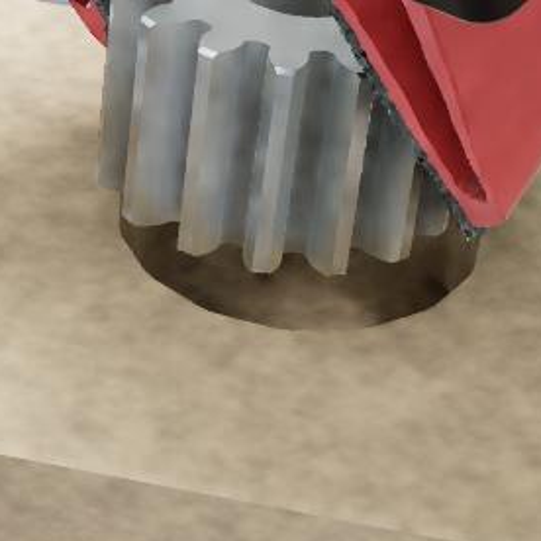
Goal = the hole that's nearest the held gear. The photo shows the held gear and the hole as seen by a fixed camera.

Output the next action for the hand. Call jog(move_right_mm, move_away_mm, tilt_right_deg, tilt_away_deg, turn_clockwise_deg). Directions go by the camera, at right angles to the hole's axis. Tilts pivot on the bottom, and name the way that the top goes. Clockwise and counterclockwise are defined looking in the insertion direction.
jog(3.3, -1.1, -2, -4, 0)
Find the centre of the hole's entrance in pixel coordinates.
(300, 219)
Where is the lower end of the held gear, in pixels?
(275, 180)
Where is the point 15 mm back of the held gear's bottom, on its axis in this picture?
(290, 65)
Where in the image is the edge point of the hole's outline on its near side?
(289, 330)
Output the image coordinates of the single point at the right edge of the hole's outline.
(482, 237)
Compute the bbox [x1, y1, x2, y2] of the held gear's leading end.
[95, 91, 452, 277]
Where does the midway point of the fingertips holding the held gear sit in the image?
(306, 128)
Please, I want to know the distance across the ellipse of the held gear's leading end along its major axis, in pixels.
360
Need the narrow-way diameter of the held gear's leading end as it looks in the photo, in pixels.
181
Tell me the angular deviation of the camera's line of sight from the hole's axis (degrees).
55
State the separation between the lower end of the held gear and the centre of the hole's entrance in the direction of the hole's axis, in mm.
4
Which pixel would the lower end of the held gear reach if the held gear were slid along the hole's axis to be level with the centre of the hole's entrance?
(272, 211)
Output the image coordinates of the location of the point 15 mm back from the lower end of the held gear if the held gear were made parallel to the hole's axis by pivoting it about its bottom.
(285, 70)
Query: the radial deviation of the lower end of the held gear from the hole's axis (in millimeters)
4
